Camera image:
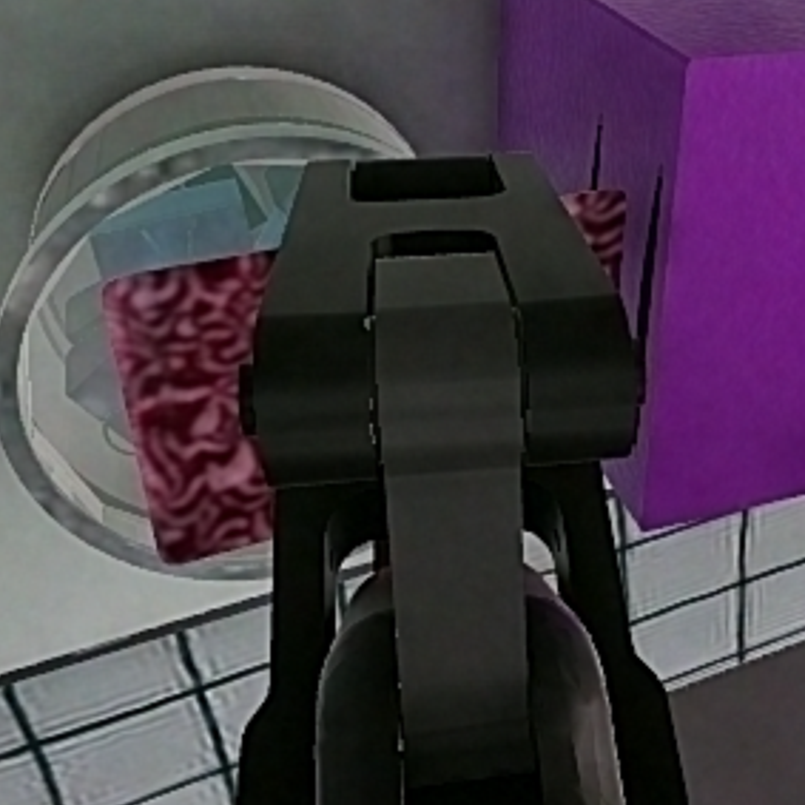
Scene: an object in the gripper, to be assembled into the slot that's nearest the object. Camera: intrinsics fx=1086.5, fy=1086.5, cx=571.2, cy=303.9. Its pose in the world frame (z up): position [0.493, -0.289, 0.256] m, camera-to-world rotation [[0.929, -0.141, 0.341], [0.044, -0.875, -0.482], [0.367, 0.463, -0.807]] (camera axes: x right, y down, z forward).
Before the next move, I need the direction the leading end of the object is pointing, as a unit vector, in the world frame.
[1.00, 0.03, -0.06]
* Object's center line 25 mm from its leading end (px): (495, 348)
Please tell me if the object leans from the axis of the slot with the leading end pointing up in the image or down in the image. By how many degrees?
3° up
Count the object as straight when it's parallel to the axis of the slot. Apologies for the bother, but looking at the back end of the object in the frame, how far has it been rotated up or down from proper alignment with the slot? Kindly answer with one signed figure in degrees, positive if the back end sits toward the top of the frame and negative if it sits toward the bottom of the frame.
-3°
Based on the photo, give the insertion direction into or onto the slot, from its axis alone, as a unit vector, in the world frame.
[1.00, 0.00, 0.00]
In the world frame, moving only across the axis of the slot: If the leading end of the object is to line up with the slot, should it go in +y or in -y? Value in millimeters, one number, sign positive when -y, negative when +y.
0
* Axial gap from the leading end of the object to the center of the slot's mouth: 5 mm
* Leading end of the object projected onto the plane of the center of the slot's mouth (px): (643, 317)
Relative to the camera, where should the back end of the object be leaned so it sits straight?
Away from the camera
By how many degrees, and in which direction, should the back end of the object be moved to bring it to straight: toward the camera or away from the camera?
2°, away from the camera
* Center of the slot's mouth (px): (643, 317)
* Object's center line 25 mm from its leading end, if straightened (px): (492, 341)
